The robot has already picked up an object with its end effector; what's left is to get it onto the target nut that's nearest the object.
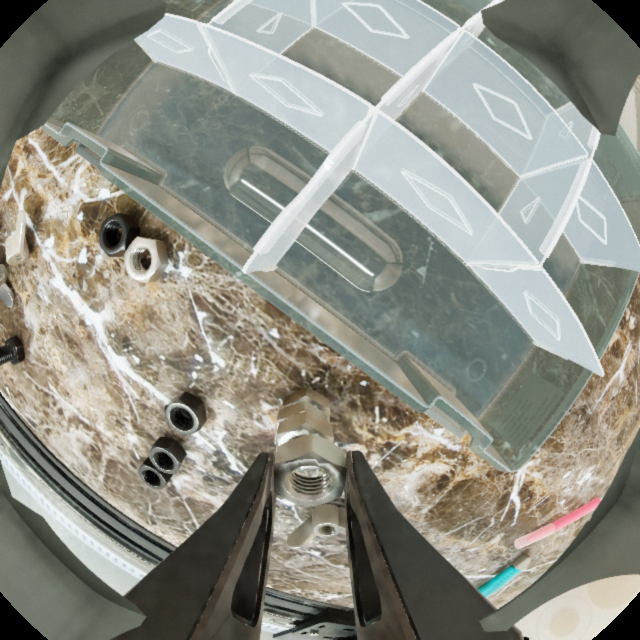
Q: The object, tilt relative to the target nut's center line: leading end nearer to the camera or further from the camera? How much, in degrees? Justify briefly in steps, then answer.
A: Leading end at (309, 461)
10 mm back along its center line: (309, 479)
If it were straight, that would be at (309, 478)
The difference has a component of 0.3 px further from the camera
At about 2.08 px/mm, that's 0.3 / 2.08 = 0.1 mm
Its tail end leans asin(0.1 / 10) = 1° that way, so its leading end points nearer to the camera
Answer: nearer, 1°

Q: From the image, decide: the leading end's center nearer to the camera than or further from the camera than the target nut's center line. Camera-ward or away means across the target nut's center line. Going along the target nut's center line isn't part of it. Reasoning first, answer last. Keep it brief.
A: Leading end at (309, 461), target nut at (304, 451)
Gap along the axis ≈ 13.8 mm
Pushed straight on, it lands at (310, 440)
Its miss has a component of 11.3 px nearer to the camera
Scale that way ≈ 1.91 px/mm
Offset = 11.3 / 1.91 = 5.9 mm
Answer: nearer
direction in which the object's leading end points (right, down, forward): [-0.02, -0.20, 0.98]
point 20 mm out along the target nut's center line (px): (302, 483)
